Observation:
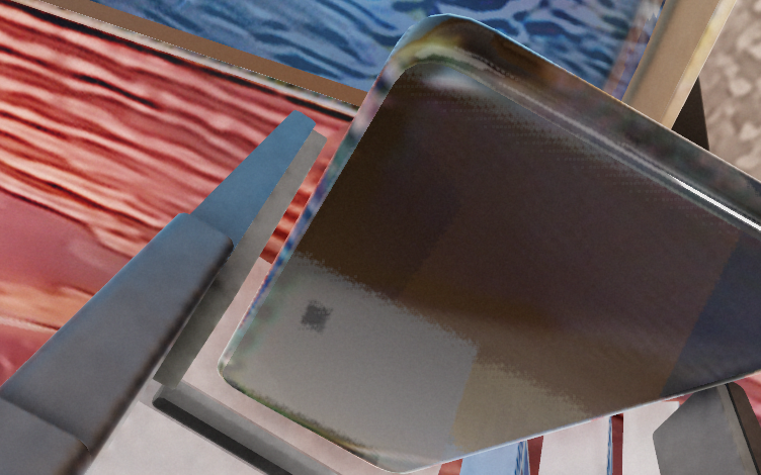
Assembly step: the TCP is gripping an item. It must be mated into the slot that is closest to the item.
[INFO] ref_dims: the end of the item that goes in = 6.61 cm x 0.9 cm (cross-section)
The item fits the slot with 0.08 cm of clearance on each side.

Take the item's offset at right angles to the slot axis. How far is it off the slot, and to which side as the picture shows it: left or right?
10.9 mm to the right
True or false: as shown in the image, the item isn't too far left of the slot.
True
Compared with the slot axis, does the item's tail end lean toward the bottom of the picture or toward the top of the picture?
down
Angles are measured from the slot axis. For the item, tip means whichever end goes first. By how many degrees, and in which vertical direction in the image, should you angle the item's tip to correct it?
4° down
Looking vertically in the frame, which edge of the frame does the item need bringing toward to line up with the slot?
The bottom edge
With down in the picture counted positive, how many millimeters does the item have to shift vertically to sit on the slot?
4.1 mm
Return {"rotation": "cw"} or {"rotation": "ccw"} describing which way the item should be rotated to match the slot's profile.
{"rotation": "cw"}
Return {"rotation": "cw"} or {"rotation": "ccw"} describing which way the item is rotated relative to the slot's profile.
{"rotation": "ccw"}
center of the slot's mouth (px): (253, 445)
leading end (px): (310, 416)
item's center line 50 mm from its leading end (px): (371, 372)
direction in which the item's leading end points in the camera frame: [-0.43, 0.47, 0.77]
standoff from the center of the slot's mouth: 22.0 mm
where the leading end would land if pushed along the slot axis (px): (289, 436)
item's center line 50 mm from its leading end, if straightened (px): (371, 358)
